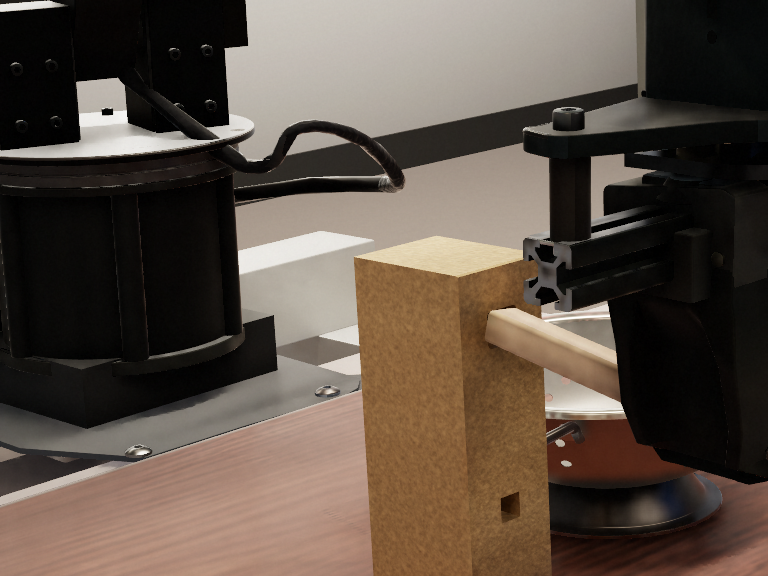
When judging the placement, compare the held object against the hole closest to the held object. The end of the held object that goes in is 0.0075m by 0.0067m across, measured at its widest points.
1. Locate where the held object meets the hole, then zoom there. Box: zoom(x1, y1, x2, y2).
zoom(440, 260, 620, 440)
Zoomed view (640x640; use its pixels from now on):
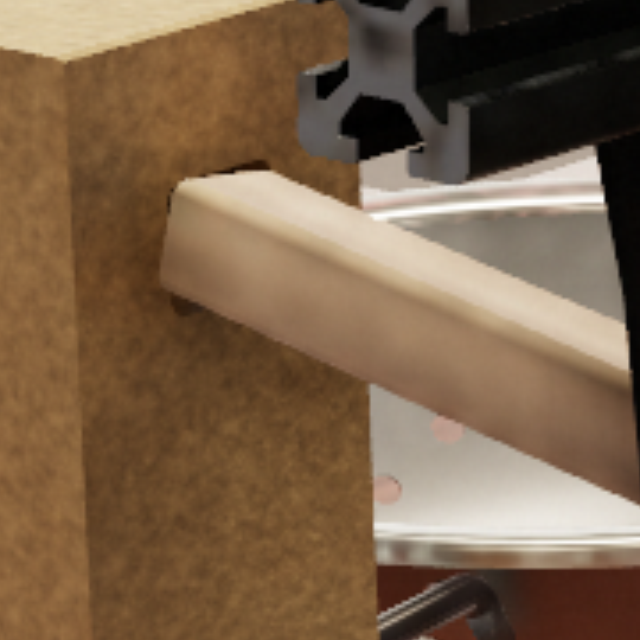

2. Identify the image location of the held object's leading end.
(207, 225)

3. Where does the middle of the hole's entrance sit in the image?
(222, 237)

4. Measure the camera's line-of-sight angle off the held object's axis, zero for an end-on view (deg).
50 deg

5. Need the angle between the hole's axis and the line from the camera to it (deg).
47 deg

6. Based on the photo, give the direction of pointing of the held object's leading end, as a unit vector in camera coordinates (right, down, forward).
[-0.67, -0.29, 0.69]

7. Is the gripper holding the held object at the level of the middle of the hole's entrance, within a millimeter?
Yes

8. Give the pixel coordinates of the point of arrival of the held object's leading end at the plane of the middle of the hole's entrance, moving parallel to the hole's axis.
(197, 223)

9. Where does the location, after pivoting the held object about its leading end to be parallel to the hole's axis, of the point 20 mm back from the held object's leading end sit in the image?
(478, 282)

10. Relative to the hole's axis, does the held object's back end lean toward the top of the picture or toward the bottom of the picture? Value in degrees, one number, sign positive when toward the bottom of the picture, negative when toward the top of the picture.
9

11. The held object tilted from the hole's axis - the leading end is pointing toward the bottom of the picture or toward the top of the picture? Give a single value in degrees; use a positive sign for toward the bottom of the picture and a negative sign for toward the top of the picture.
-9

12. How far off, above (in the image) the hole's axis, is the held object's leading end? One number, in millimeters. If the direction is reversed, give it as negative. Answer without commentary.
0

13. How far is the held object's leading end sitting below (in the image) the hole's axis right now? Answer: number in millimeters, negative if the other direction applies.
0

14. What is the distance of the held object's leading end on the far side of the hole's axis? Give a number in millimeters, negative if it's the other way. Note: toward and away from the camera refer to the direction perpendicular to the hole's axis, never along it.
-2

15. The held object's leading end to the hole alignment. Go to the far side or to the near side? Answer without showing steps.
Far side

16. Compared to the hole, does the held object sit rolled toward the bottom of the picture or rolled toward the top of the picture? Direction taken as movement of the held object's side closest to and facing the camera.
Up

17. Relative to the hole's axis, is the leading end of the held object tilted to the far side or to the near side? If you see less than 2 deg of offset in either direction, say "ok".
Near side
